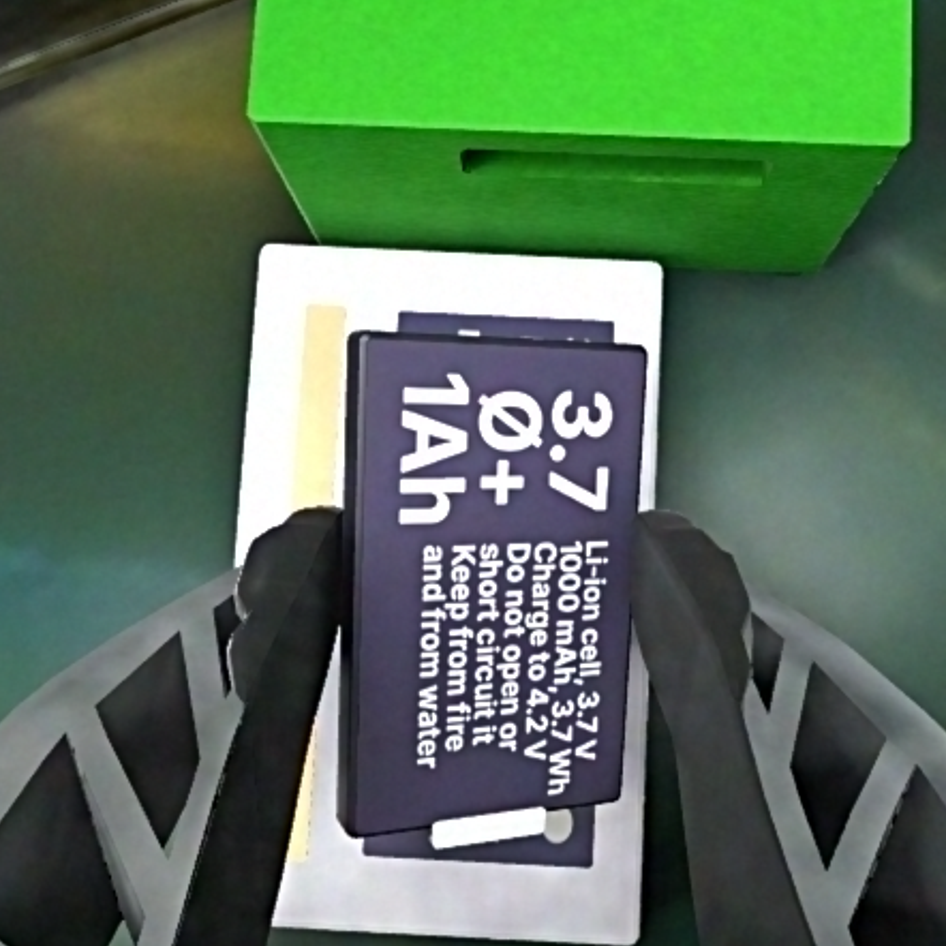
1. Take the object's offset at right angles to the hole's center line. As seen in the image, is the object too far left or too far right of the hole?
Too far left
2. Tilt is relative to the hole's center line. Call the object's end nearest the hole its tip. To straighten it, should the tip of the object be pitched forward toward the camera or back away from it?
The tip should be pitched back away from the camera.
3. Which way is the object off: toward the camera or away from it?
Toward the camera, 3.7 mm.
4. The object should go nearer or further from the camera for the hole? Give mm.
Further, 3.7 mm.
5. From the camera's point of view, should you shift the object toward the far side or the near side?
The far side
